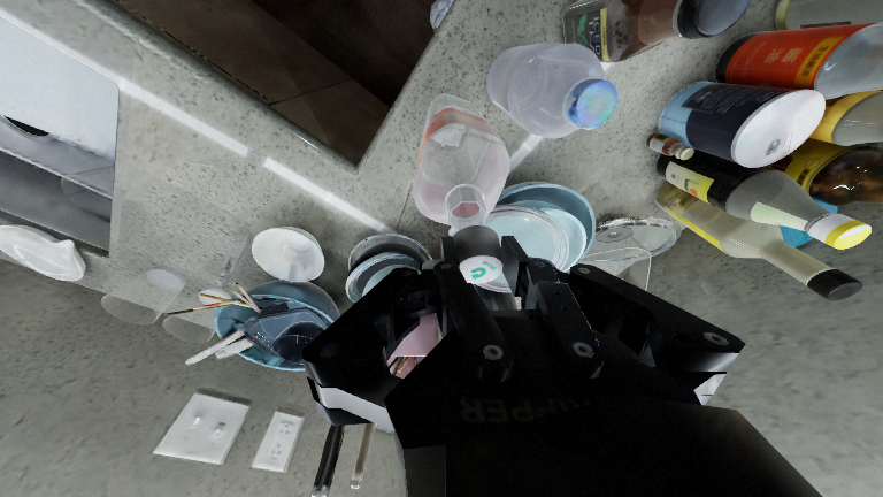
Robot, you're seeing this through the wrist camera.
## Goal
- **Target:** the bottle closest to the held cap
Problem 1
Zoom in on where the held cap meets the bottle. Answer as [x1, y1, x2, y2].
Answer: [390, 180, 510, 300]
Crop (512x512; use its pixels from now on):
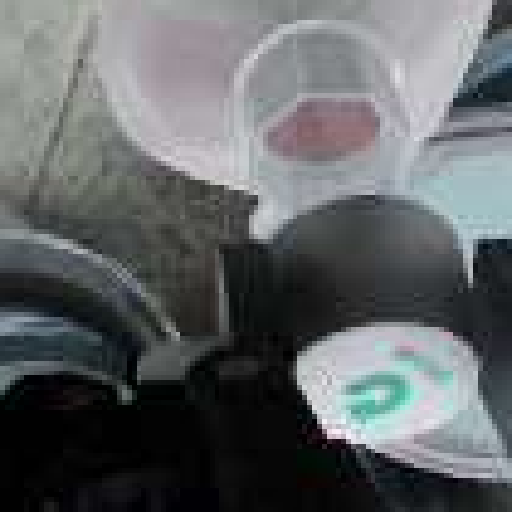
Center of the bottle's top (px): (329, 162)
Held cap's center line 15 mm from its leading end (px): (369, 343)
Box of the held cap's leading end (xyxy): [253, 193, 461, 334]
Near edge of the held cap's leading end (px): (341, 195)
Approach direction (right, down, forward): [-0.02, -0.59, 0.81]
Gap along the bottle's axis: 20.1 mm
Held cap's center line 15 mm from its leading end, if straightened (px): (369, 327)
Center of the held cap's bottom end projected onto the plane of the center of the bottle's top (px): (343, 202)
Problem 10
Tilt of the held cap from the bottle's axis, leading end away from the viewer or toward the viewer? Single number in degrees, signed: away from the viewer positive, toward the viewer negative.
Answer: -13
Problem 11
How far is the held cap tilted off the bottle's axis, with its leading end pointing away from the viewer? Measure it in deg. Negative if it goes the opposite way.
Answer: -13
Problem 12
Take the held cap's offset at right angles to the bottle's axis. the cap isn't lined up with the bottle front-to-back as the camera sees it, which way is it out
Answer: back, away from the camera
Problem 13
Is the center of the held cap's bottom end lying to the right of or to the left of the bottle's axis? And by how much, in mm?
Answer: 0.9 mm right
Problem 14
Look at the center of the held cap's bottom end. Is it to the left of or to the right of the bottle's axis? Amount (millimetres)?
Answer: 0.9 mm right
